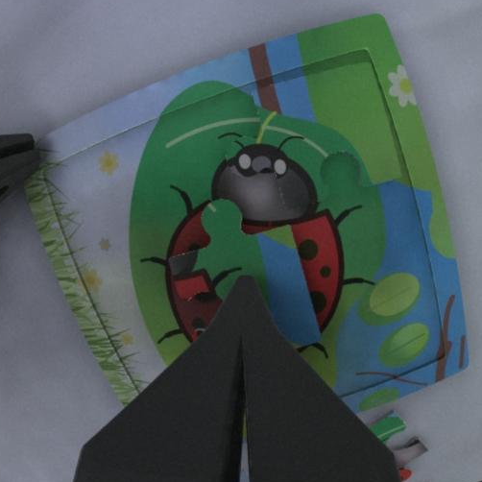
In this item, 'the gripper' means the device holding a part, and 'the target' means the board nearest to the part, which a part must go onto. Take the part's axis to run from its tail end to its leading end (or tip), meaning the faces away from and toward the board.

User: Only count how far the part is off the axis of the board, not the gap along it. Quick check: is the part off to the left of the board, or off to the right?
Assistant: It's off to the left.
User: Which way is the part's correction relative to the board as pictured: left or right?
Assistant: Right
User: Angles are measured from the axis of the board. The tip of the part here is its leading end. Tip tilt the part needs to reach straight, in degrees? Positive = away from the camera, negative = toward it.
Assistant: -12°
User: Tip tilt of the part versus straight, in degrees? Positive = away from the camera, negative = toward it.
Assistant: +12°
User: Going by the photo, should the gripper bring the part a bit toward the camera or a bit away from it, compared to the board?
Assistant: A bit toward the camera, 6.1 mm.
